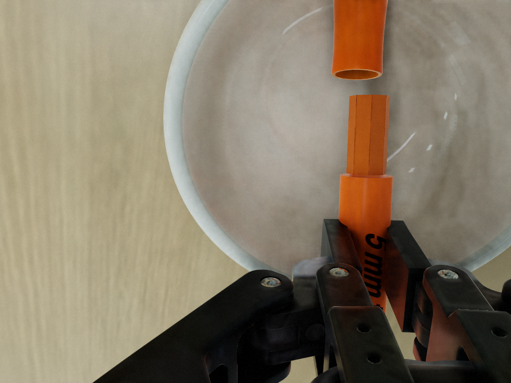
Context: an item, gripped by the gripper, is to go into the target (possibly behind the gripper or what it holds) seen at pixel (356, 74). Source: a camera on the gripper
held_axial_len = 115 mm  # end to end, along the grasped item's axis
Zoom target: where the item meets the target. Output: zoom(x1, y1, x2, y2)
zoom(280, 20, 500, 240)
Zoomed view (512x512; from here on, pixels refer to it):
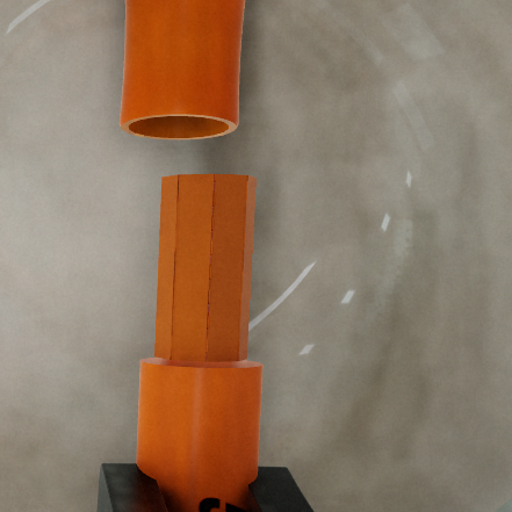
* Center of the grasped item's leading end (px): (208, 177)
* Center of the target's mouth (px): (178, 127)
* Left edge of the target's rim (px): (127, 127)
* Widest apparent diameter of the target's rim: 100 px
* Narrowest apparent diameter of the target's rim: 22 px
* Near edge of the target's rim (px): (178, 115)
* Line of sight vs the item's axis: 86°
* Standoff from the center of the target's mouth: 8 mm
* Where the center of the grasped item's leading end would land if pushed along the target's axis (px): (212, 119)

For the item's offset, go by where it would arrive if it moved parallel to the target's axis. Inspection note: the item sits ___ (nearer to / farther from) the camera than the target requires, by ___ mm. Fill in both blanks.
Nearer to, 5 mm

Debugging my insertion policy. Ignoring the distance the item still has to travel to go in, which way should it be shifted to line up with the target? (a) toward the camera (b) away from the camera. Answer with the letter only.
b

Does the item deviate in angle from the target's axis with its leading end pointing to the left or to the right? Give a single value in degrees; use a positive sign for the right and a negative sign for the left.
-1

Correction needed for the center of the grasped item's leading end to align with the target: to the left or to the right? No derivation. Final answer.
Left

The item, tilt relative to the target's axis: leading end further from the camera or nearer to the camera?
Nearer
